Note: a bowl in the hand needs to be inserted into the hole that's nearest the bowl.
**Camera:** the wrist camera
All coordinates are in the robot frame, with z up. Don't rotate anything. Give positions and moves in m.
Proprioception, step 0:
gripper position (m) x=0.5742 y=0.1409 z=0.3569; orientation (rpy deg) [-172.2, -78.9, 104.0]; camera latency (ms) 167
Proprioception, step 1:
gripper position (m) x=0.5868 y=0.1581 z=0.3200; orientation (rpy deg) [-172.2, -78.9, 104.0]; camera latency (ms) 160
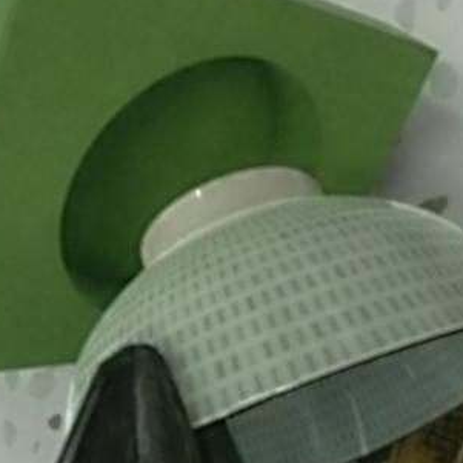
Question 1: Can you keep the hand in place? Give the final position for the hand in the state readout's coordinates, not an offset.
x=0.5868 y=0.1581 z=0.3200
